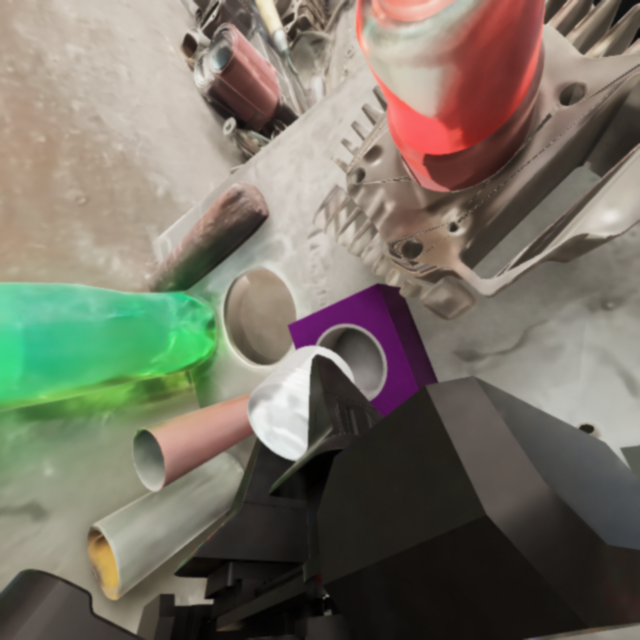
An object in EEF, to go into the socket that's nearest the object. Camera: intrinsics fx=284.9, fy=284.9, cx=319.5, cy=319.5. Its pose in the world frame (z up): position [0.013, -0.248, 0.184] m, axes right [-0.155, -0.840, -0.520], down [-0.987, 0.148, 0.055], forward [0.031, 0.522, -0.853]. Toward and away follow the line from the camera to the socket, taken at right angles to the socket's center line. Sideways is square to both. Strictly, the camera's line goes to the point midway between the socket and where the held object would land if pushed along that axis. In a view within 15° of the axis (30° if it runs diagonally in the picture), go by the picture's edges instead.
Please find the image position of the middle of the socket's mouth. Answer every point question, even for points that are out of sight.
(347, 364)
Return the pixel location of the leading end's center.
(318, 379)
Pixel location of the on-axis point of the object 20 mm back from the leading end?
(305, 398)
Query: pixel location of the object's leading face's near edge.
(349, 365)
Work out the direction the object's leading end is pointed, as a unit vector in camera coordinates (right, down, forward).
[0.36, -0.33, 0.88]
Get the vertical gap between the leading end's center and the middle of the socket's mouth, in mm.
13.6 mm
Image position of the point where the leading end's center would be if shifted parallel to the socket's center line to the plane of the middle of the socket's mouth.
(330, 374)
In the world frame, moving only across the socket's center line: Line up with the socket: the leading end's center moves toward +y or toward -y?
-y
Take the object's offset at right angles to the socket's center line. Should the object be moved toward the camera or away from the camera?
toward the camera
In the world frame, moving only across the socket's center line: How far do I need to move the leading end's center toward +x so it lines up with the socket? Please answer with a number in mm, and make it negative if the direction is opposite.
5.4
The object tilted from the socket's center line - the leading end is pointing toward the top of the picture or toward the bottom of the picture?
Up
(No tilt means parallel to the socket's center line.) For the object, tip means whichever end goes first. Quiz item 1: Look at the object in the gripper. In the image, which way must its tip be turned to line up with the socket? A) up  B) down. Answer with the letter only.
B
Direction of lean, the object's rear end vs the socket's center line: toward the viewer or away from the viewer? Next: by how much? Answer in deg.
Toward, 1°
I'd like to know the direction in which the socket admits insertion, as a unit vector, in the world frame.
[0.00, 0.00, -1.00]
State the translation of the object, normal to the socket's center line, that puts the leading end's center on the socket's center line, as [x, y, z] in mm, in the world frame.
[5.4, -13.4, 0.0]
